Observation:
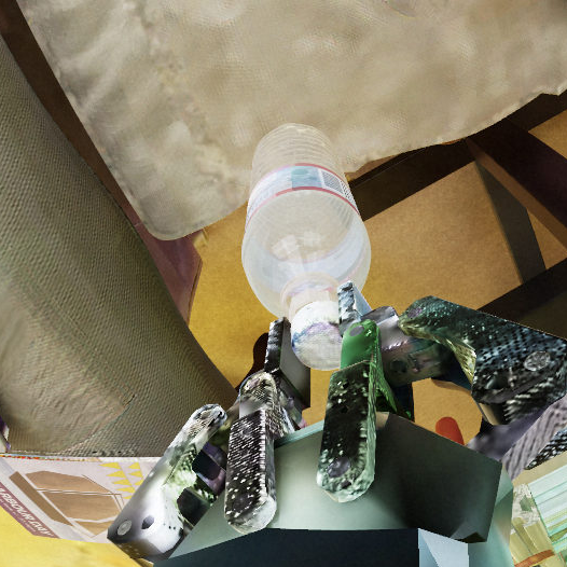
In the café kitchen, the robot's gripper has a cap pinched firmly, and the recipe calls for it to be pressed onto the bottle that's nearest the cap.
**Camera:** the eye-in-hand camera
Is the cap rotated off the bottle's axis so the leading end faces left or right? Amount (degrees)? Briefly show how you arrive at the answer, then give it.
Leading end at [325, 329]
10 mm back along its center line: [326, 344]
If it were straight, that would be at [327, 345]
The difference has a component of 1.1 px left
At about 2.67 px/mm, that's 1.1 / 2.67 = 0.4 mm
Its back end leans asin(0.4 / 10) = 2° that way, so its leading end points right
Answer: Right, 2 degrees
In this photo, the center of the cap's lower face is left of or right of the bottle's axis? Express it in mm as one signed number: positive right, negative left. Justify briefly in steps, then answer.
Leading end at [325, 329], bottle at [314, 319]
Gap along the axis ≈ 11.8 mm
Pushed straight on, it lands at [322, 310]
Its miss has a component of 8.7 px right
Scale that way ≈ 2.43 px/mm
Offset = 8.7 / 2.43 = 3.6 mm
Answer: 3.6
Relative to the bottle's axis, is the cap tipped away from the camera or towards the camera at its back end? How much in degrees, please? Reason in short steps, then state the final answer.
If it were straight, the cap would be seen about 40° from end-on
It's seen about 34° from end-on
Its back end leans 40 - 34 = 6° towards the camera, so its leading end points away from the camera
Answer: Towards, 6 degrees
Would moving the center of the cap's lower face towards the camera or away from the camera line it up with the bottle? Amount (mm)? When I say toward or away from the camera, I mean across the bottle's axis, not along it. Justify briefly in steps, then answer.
Leading end at [325, 329], bottle at [314, 319]
Gap along the axis ≈ 11.8 mm
Pushed straight on, it lands at [322, 310]
Its miss has a component of 7.2 px towards the camera
Scale that way ≈ 1.89 px/mm
Offset = 7.2 / 1.89 = 3.8 mm
Answer: Away, 3.8 mm
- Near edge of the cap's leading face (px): [321, 300]
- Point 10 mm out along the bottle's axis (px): [316, 334]
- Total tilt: 6 degrees
